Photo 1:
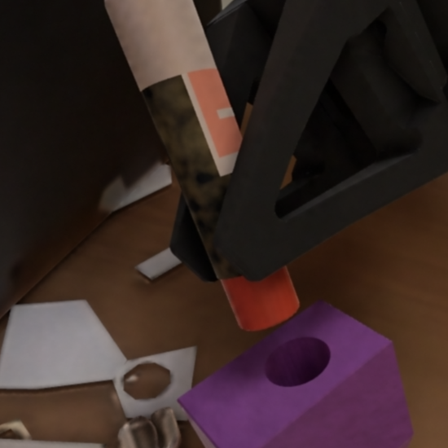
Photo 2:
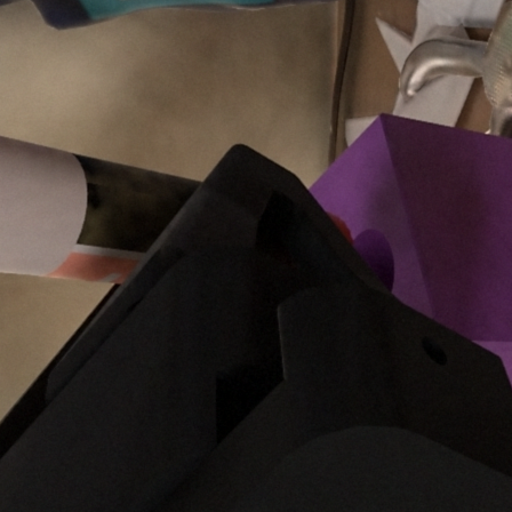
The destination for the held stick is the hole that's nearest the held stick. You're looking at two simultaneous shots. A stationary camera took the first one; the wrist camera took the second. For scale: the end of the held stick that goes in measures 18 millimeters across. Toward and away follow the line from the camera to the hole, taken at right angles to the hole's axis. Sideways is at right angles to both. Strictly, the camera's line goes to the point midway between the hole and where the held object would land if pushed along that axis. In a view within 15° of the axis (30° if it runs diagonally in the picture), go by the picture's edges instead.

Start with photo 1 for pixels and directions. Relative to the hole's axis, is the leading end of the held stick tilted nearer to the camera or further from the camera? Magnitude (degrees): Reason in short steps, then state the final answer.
If it were straight, the held stick would be seen about 54° from end-on
It's seen about 72° from end-on
Its tail end leans 72 - 54 = 18° further from the camera, so its leading end points nearer to the camera
Answer: Nearer, 18°
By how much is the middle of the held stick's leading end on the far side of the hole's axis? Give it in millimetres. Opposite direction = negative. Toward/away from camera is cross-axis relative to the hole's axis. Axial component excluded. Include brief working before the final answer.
Photo 1: leading end at (270, 317), hole at (297, 360)
Photo 2: leading end at (323, 255), hole at (367, 274)
Let g be the gap along the axis, d the offset away from photo 1's camera, and s the offset to the right in photo 1
s ≈ -2.4 mm
In photo 1 it looks 13.4 mm out along the axis: 0.75 g + 0.66 d + 0.01 s = 13.4
In photo 2 it looks 9.0 mm out along the axis: 0.82 g - 0.56 d - 0.08 s = 9.0
Solving: g = 13.9 mm, d = 4.6 mm
Answer: 4.6
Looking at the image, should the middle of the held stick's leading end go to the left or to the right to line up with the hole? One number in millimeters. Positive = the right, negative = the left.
2.4
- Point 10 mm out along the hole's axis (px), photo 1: (287, 334)
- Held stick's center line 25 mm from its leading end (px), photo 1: (236, 229)
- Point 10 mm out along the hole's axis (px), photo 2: (327, 271)
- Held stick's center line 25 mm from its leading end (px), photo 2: (231, 240)
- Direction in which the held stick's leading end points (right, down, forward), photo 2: [0.61, 0.24, 0.76]
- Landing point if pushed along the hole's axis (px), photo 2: (380, 260)
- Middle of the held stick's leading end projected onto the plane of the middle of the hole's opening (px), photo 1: (285, 354)
